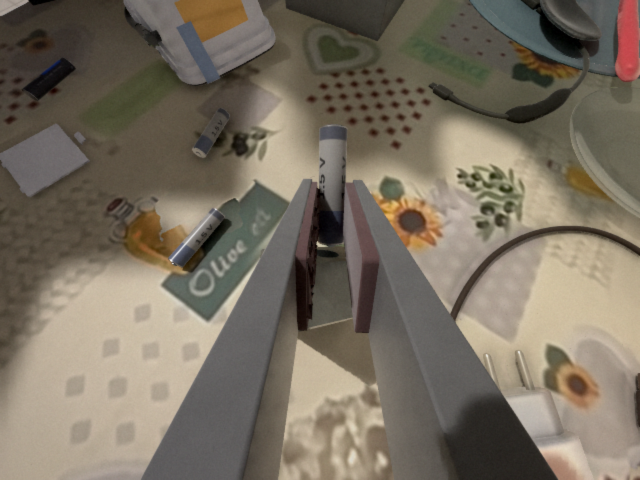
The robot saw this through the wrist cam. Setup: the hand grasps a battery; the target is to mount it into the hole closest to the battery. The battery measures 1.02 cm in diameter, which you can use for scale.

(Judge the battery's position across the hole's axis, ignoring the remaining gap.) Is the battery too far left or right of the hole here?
right
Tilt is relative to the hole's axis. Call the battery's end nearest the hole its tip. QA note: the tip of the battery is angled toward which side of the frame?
Right
